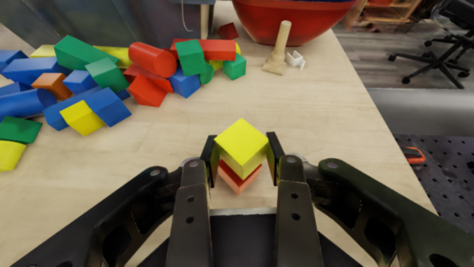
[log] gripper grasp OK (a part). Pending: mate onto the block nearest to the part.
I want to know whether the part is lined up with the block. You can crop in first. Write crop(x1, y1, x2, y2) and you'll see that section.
crop(200, 120, 300, 220)
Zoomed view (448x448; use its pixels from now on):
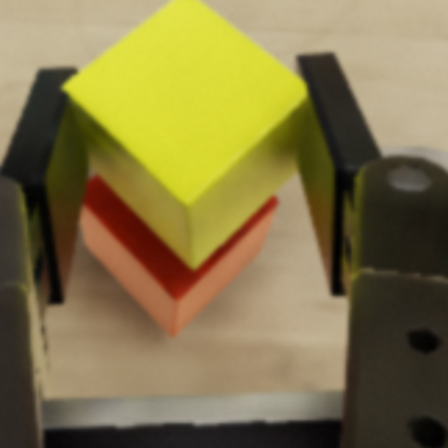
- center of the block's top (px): [177, 195]
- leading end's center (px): [192, 167]
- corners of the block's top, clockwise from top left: [72, 191], [177, 105], [282, 199], [176, 302]
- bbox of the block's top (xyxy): [72, 105, 282, 302]
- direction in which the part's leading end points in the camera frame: [0.07, 0.56, 0.83]
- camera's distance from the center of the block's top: 15.1 cm
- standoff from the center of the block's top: 8 mm
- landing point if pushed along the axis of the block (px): [190, 184]

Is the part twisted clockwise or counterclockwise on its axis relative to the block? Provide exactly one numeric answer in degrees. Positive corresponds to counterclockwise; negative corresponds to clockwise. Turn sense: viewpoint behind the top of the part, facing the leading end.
-1

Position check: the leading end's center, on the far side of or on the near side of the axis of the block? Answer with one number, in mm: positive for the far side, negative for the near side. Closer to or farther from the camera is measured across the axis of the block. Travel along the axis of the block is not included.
3

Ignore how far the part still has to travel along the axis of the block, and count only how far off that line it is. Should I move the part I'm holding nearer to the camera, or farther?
I should move it nearer.

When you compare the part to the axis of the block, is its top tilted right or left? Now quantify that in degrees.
5° left

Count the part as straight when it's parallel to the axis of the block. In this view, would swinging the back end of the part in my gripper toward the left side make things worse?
Yes

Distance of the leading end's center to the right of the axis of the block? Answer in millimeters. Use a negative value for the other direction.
2

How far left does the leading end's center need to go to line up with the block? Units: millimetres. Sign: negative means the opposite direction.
2
